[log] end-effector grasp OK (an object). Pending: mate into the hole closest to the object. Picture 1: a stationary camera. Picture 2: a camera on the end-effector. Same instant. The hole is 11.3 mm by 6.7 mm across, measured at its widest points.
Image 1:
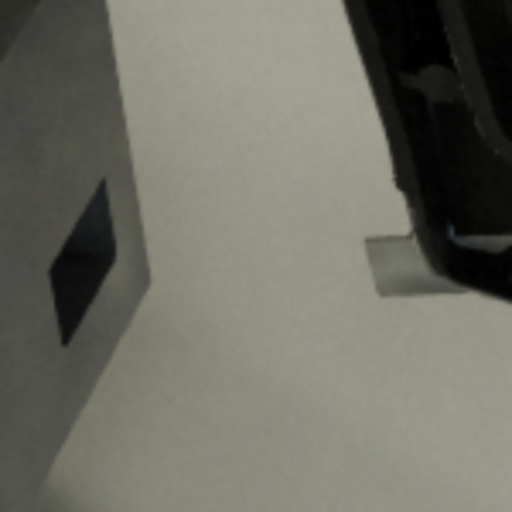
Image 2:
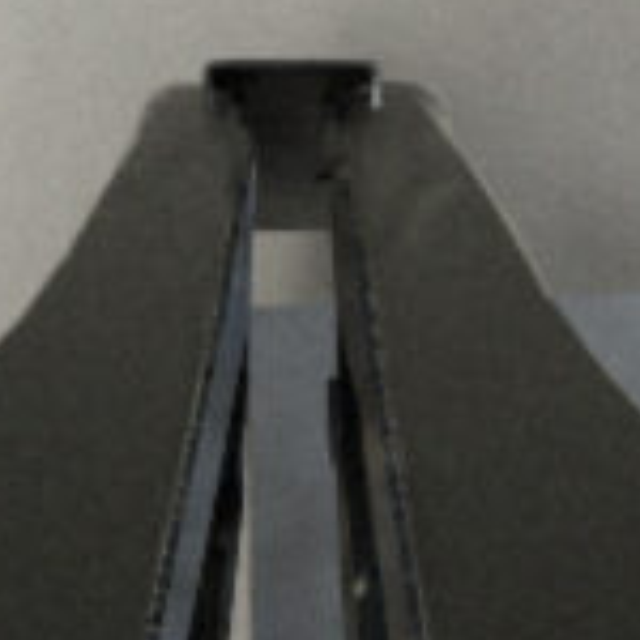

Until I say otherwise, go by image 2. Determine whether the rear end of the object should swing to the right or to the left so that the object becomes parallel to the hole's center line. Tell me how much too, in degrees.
0.7° left

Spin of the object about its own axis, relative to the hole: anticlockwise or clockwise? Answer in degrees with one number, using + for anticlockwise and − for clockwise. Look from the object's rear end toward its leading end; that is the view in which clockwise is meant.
-1.5

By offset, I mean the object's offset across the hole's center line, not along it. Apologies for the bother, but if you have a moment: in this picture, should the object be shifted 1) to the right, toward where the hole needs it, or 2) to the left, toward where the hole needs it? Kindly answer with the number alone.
1

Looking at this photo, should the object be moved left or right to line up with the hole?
It should be moved right.

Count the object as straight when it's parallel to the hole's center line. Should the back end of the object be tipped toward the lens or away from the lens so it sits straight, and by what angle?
Away from the lens, 8.4°

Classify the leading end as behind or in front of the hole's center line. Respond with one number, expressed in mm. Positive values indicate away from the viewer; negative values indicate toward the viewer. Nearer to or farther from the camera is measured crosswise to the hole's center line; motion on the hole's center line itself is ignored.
0.3

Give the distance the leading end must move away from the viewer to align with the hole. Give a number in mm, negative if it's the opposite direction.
-0.3
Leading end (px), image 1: (390, 233)
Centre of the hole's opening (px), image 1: (84, 263)
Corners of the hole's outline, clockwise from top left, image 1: (104, 175), (117, 256), (63, 352), (48, 270)
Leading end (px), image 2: (297, 261)
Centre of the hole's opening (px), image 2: (408, 418)
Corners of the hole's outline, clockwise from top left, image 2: (323, 377), (489, 372), (496, 459), (326, 465)
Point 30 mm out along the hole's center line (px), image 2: (414, 166)
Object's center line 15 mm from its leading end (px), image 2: (293, 150)
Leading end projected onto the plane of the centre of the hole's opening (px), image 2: (306, 415)
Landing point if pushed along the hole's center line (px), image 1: (117, 211)

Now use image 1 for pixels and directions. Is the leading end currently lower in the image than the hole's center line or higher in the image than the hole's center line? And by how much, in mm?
3.7 mm higher

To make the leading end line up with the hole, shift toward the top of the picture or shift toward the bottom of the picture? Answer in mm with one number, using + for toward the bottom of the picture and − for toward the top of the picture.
3.7

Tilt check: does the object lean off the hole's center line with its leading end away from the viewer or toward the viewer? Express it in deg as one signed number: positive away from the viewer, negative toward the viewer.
5.5
